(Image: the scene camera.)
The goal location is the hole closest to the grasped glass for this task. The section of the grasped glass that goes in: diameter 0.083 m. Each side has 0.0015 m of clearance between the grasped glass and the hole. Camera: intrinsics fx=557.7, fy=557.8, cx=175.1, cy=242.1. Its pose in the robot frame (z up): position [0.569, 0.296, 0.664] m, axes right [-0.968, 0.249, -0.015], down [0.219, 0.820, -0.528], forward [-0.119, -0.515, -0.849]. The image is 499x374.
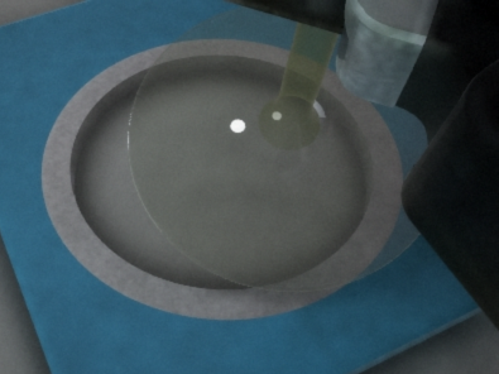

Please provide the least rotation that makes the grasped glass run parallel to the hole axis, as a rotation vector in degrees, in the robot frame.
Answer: [14, -5, 0]

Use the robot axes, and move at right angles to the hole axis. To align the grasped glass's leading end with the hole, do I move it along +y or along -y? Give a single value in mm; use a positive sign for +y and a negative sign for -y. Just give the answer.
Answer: -8.5

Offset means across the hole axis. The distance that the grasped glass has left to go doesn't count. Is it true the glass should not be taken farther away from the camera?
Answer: No

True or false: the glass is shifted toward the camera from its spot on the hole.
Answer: True

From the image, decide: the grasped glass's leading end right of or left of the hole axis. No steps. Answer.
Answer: Right

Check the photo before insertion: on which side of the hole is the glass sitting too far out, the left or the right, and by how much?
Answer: The right, 16.7 mm

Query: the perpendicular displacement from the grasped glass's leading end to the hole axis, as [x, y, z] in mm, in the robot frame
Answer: [14.4, -8.5, 0.0]

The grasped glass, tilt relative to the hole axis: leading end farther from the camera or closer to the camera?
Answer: Farther

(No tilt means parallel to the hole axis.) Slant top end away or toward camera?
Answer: away

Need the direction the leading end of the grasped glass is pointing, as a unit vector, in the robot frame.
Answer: [-0.09, -0.24, -0.97]
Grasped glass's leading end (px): (284, 138)
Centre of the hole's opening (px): (220, 155)
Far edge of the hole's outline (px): (238, 56)
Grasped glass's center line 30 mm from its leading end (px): (304, 72)
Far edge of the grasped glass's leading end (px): (301, 9)
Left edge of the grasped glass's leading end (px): (130, 118)
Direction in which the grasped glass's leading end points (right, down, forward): [0.04, 0.30, 0.95]
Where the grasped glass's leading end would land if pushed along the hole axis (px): (278, 167)
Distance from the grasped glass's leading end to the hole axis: 16.7 mm
